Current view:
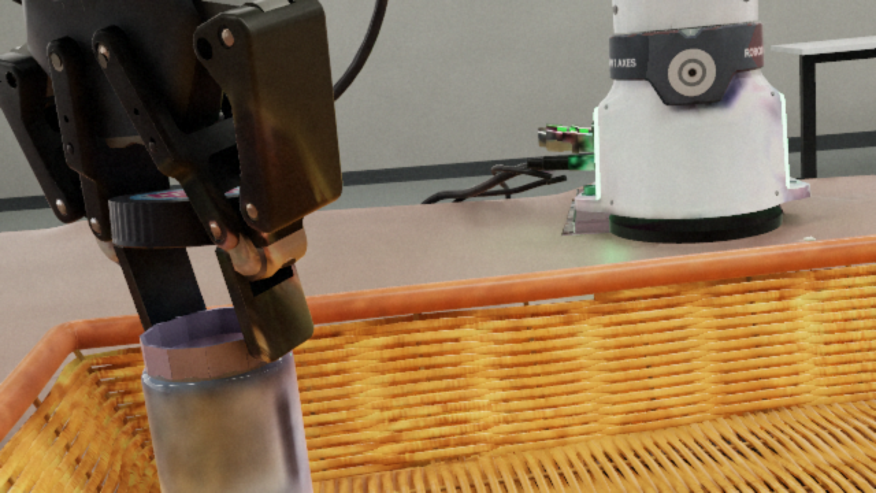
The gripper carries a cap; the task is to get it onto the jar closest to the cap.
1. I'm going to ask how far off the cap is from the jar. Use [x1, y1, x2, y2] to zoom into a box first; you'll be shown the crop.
[40, 120, 330, 410]
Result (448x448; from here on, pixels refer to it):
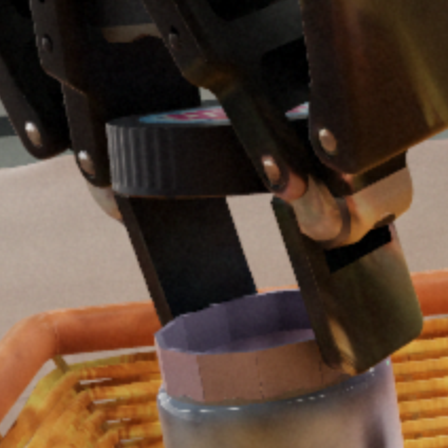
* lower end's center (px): [245, 178]
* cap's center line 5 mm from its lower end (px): [243, 154]
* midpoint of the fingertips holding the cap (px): [295, 342]
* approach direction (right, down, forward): [0.10, 0.97, 0.21]
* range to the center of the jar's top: 31.1 cm
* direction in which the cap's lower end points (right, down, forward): [0.05, 0.99, 0.15]
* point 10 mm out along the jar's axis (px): [258, 271]
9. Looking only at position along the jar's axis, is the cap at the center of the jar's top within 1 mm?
no
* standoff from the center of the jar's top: 30 mm
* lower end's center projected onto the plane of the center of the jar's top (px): [267, 317]
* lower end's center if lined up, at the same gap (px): [244, 179]
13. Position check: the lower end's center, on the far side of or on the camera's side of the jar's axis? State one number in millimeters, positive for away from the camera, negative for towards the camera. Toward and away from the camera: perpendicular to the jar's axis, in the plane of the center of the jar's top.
+1
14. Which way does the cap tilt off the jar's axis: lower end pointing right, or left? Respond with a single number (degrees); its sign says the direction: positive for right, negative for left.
-4
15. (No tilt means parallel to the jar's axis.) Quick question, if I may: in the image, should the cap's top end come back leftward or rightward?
It should come back 4° leftward.
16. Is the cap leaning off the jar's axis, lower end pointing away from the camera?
no
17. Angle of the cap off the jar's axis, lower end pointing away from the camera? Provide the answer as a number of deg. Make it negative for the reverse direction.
-3
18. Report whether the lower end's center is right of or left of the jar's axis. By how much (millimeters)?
0 mm
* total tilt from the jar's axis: 5°
